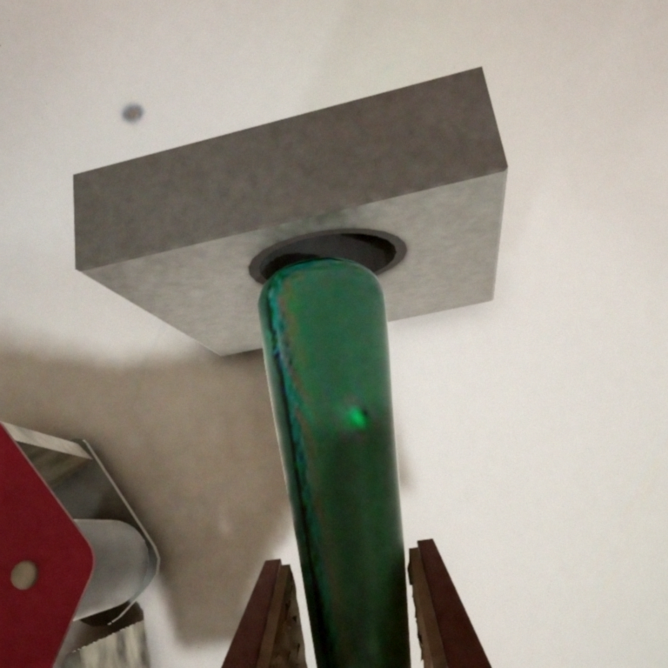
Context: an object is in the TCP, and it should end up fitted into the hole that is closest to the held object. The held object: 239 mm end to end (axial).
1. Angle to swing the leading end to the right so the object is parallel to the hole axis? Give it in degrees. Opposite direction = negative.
-1
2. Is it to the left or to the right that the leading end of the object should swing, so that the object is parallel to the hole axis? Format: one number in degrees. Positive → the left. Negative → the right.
1
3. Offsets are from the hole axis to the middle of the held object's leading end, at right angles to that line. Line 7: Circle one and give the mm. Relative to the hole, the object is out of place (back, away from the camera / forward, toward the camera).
Back, away from the camera, 2 mm
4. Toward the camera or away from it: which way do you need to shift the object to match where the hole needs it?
Toward
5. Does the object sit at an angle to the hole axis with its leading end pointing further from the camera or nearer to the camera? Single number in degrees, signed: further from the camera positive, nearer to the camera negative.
12
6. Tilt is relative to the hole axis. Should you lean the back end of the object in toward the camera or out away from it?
away
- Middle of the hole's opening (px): [328, 262]
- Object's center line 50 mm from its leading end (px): [342, 473]
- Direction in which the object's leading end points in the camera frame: [-0.11, -0.87, 0.49]
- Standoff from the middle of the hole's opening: 5 mm
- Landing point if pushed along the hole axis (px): [316, 267]
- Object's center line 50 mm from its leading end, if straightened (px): [348, 481]
